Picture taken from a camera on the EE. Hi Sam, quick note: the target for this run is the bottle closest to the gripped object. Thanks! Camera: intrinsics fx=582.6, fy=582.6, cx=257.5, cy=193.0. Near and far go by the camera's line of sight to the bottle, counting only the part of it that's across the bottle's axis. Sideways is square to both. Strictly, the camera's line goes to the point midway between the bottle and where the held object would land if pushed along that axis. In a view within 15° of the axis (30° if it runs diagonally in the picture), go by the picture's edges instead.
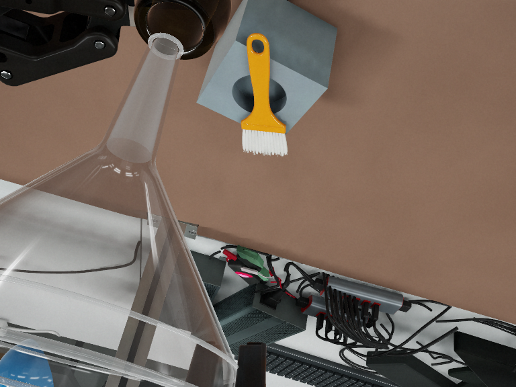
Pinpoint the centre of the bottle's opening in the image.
[174, 28]
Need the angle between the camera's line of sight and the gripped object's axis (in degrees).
51.8
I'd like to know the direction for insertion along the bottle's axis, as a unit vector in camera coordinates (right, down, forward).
[0.18, -0.80, 0.57]
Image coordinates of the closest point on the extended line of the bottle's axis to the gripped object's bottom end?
[169, 38]
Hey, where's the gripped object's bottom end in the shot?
[166, 44]
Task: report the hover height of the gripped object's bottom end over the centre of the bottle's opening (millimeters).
5.5
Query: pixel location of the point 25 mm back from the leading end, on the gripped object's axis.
[145, 103]
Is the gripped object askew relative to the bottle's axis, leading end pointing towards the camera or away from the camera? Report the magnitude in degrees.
7.1° towards
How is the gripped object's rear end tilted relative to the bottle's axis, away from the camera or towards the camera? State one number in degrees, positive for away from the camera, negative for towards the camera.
7.1
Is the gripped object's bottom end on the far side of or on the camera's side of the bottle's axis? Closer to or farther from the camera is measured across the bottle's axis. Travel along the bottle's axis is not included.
far side
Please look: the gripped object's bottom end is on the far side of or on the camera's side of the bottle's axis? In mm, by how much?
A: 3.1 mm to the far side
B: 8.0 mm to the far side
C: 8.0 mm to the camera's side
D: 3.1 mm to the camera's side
A
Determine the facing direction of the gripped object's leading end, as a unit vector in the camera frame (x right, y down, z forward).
[0.20, -0.87, 0.46]
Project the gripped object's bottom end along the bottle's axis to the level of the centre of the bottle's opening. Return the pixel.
[170, 34]
